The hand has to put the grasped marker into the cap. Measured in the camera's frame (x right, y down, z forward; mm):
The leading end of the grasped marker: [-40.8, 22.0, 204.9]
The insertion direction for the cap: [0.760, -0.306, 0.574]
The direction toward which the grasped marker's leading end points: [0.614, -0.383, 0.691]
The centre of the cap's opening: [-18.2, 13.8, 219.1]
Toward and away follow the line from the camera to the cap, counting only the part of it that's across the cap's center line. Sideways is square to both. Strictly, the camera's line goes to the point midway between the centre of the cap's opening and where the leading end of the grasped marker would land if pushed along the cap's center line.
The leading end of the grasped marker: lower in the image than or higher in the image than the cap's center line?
higher

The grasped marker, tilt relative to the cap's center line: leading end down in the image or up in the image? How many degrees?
up, 7°

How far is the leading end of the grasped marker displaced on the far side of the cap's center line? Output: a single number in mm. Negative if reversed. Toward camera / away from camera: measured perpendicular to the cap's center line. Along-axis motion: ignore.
2.2

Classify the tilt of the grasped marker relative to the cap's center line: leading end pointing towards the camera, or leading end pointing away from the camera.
away
